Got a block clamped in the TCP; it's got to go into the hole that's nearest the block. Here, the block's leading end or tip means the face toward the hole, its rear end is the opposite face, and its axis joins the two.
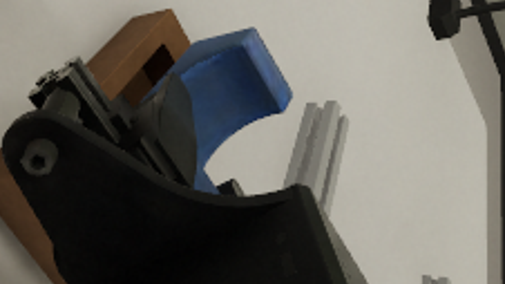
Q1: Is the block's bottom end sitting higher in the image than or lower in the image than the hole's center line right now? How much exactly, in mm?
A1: 0 mm
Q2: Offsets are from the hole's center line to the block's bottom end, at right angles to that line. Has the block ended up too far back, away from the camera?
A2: Yes
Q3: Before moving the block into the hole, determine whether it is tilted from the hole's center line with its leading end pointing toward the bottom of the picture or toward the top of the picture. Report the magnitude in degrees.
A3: down, 1 degree
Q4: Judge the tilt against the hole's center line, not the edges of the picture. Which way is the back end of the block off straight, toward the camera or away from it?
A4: Toward the camera, by 6°.
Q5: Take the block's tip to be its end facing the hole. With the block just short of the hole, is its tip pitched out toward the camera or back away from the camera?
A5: Back away from the camera
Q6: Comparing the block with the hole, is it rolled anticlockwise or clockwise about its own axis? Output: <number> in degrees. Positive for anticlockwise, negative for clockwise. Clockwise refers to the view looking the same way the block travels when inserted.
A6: -1
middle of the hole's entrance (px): (139, 129)
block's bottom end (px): (170, 127)
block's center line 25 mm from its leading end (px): (225, 121)
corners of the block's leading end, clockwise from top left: (193, 40), (232, 103), (141, 232), (87, 158)
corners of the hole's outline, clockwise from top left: (163, 42), (200, 105), (111, 236), (58, 161)
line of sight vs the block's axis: 42 degrees
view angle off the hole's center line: 45 degrees
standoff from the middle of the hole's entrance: 12 mm
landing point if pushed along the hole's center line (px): (144, 129)
